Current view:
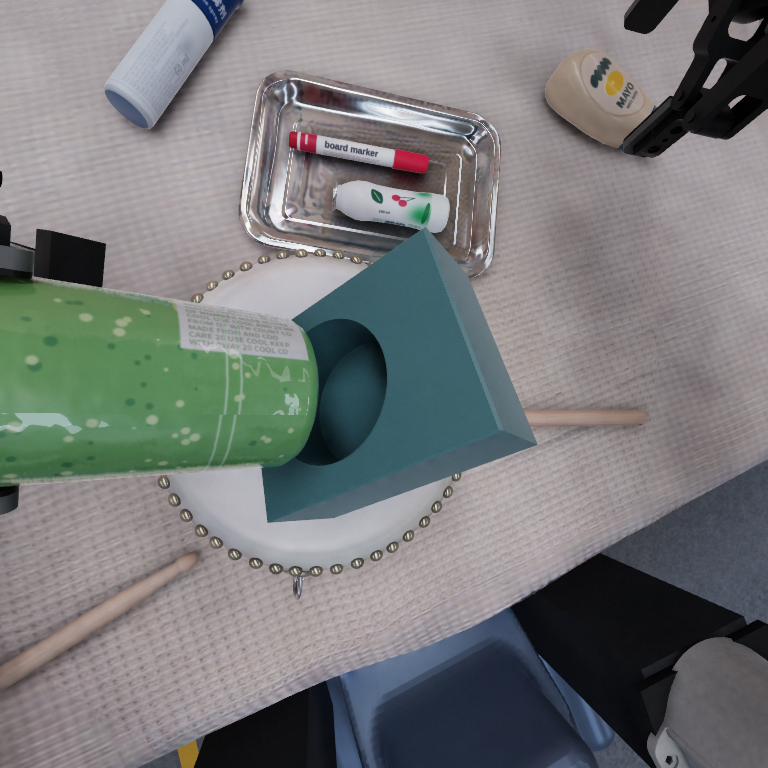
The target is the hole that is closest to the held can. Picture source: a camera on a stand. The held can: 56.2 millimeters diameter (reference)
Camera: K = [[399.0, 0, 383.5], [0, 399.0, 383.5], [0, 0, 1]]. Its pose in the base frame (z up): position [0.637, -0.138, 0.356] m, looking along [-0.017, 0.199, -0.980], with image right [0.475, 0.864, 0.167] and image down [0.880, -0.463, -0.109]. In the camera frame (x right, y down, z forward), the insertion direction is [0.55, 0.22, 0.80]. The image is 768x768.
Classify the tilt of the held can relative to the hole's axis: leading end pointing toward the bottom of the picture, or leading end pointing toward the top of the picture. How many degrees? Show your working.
Leading end at (291, 391)
50 mm back along its center line: (142, 385)
If it were straight, that would be at (163, 355)
The difference has a component of 37.0 px toward the bottom of the picture
At about 3.35 px/mm, that's 37.0 / 3.35 = 11.0 mm
Its rear end leans asin(11.0 / 50) = 13° that way, so its leading end points toward the top of the picture
Answer: 13° up
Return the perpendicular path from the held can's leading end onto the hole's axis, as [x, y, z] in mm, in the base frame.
[-0.9, 5.2, 3.3]
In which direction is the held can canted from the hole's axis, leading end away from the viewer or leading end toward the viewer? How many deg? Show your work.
If it were straight, the held can would be seen about 49° from end-on
It's seen about 66° from end-on
Its rear end leans 66 - 49 = 17° away from the viewer, so its leading end points toward the viewer
Answer: 17° toward
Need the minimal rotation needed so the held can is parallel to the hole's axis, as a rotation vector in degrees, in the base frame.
[-19, 6, -8]
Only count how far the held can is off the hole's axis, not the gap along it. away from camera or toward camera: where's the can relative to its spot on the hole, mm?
away from camera, 4.3 mm
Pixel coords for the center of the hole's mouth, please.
(324, 389)
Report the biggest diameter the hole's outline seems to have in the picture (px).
150
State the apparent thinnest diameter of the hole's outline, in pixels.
109
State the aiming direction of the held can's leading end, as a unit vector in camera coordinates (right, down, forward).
[0.80, 0.05, 0.59]
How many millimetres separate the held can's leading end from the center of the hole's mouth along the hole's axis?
12.4 mm
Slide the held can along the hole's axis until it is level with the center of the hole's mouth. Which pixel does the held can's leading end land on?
(313, 398)
